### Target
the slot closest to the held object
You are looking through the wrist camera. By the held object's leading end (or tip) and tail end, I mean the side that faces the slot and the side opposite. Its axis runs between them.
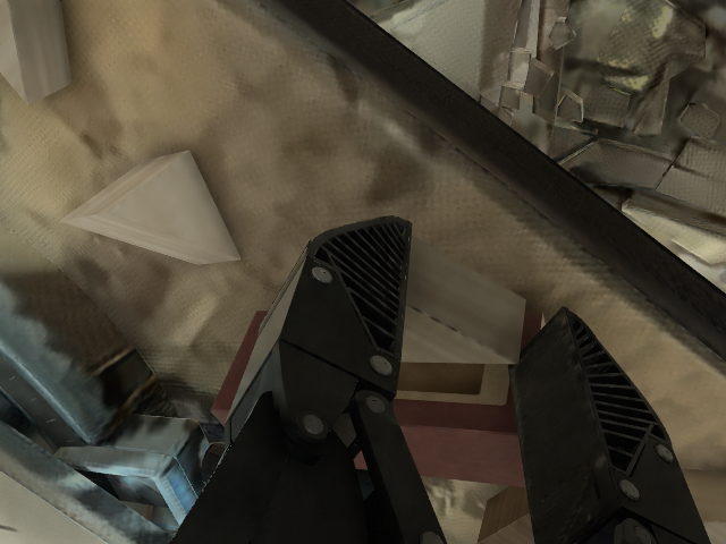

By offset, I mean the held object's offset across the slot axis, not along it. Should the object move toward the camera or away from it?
away
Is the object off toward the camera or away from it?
toward
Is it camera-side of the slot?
Yes.
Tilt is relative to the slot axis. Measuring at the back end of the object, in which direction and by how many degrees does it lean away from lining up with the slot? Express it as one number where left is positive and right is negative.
-1.6°
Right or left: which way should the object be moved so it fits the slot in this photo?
left
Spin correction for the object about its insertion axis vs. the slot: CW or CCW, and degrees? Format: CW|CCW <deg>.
CW 1.8
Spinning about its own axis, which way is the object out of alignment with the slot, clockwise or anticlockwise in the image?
It's out anticlockwise.
